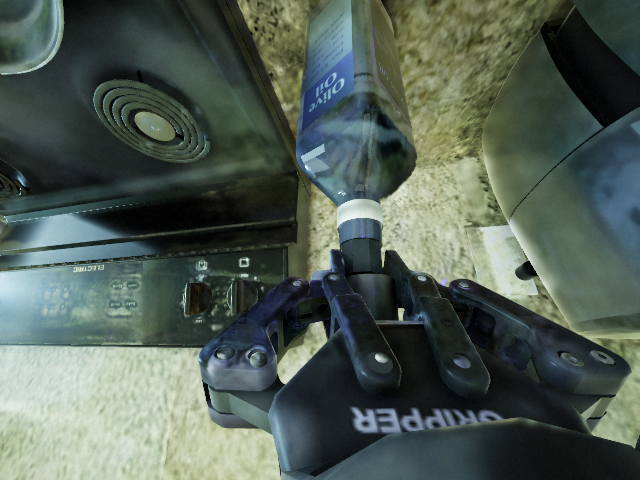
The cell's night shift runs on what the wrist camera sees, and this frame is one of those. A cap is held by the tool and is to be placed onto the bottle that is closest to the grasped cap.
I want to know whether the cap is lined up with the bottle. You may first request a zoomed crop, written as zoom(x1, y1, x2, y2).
zoom(320, 230, 420, 330)
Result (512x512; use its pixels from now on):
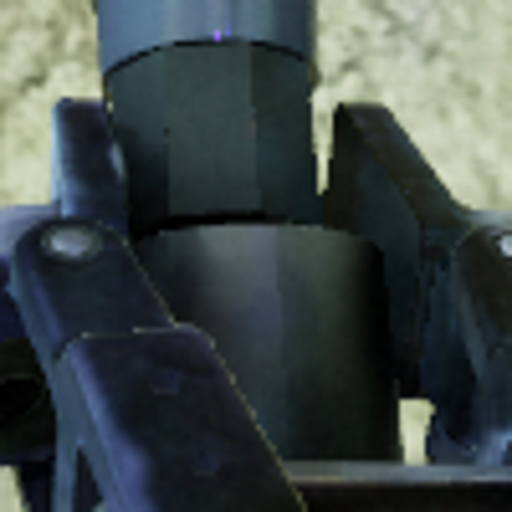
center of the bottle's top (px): (217, 242)
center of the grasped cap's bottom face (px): (244, 262)
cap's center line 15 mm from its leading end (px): (252, 389)
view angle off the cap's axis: 75°
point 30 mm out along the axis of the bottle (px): (231, 498)
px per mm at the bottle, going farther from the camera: 2.3
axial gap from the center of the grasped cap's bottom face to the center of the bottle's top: 3.5 mm
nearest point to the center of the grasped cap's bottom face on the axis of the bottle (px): (219, 270)
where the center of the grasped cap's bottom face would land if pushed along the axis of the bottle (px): (242, 233)
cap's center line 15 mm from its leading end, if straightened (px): (252, 389)

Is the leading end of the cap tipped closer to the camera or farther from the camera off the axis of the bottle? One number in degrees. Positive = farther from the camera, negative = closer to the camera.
0

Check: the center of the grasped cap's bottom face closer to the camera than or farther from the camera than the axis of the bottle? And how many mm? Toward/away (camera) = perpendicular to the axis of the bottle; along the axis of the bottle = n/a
Unclear from this view: somewhere between 11.0 mm closer and 1.0 mm closer. I'd look again from closer, or from another side.
